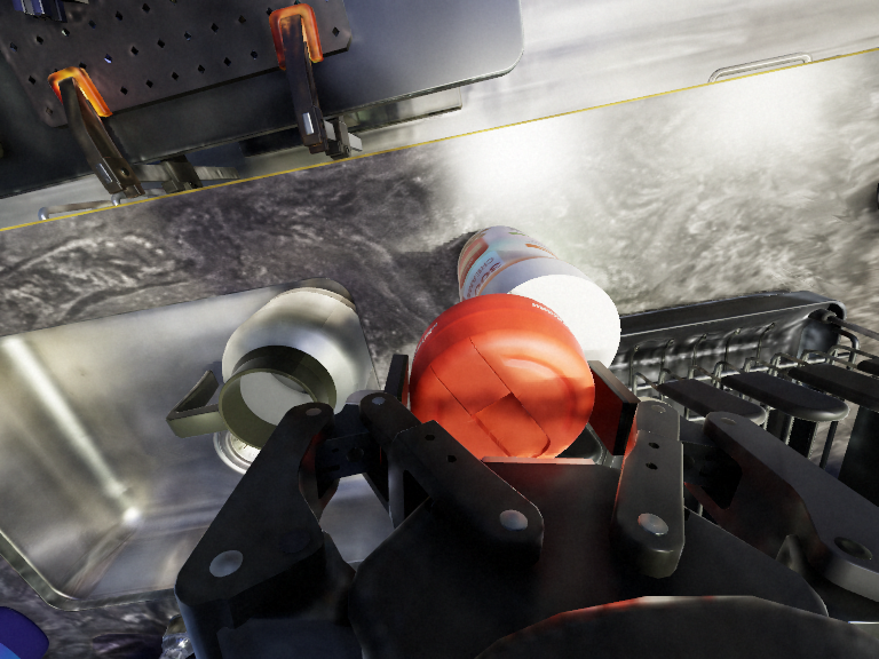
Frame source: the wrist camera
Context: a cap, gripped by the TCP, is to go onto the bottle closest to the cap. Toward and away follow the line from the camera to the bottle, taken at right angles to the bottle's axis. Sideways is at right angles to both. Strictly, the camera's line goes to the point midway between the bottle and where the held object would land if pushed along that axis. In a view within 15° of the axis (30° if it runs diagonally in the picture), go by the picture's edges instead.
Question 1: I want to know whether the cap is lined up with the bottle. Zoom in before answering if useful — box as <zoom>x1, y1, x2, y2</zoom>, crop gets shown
<zoom>280, 70, 740, 530</zoom>
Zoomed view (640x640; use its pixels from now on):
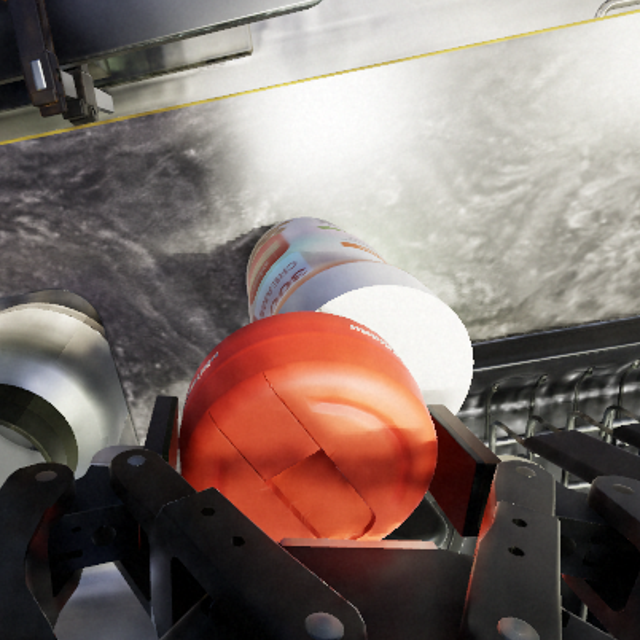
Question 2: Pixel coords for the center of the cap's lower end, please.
(294, 415)
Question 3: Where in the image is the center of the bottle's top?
(372, 383)
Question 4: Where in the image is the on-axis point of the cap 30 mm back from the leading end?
(308, 478)
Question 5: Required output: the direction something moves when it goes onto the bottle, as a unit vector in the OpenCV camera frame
[-0.02, -0.39, 0.92]
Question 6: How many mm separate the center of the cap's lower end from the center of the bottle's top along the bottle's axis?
7 mm
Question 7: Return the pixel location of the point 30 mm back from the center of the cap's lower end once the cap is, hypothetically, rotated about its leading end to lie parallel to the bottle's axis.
(310, 468)
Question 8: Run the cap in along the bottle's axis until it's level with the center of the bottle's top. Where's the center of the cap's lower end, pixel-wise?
(291, 405)
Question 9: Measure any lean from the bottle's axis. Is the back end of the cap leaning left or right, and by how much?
Left, 3°
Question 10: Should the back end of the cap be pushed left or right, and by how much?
Right, 3°
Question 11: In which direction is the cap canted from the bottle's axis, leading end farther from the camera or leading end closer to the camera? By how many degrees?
Closer, 6°
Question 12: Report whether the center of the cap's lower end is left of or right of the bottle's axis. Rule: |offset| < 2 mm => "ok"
Left
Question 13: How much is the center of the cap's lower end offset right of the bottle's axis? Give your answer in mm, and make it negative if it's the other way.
-28
